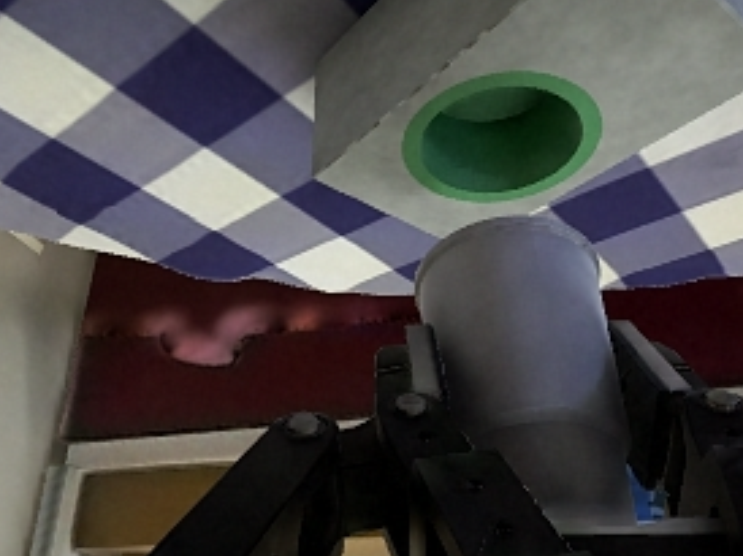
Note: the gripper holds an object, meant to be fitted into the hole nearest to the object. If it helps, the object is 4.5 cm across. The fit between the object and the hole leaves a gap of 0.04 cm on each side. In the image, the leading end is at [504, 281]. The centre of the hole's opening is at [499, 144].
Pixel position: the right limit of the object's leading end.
[599, 267]
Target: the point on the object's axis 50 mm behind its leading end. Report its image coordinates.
[534, 465]
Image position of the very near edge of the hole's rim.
[494, 88]
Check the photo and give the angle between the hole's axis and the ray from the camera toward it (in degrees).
51°
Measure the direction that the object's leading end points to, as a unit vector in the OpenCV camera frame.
[0.01, -0.78, 0.63]
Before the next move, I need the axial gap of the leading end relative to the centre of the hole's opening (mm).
48.1 mm
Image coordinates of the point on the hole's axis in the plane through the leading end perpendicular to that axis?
[516, 293]
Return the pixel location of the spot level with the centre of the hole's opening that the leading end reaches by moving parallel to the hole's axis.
[489, 130]
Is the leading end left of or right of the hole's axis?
Left
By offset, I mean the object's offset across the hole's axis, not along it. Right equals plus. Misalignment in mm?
-2.4 mm
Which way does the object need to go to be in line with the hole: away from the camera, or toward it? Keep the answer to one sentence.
It needs to go away from the camera.
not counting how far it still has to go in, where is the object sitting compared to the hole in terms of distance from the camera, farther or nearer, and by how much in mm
nearer, 6.9 mm
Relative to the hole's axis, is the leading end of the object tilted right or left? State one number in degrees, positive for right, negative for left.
-3
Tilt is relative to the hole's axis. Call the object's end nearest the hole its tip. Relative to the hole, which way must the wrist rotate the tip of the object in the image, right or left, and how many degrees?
Right, 3 degrees
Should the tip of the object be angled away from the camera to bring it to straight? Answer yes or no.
no
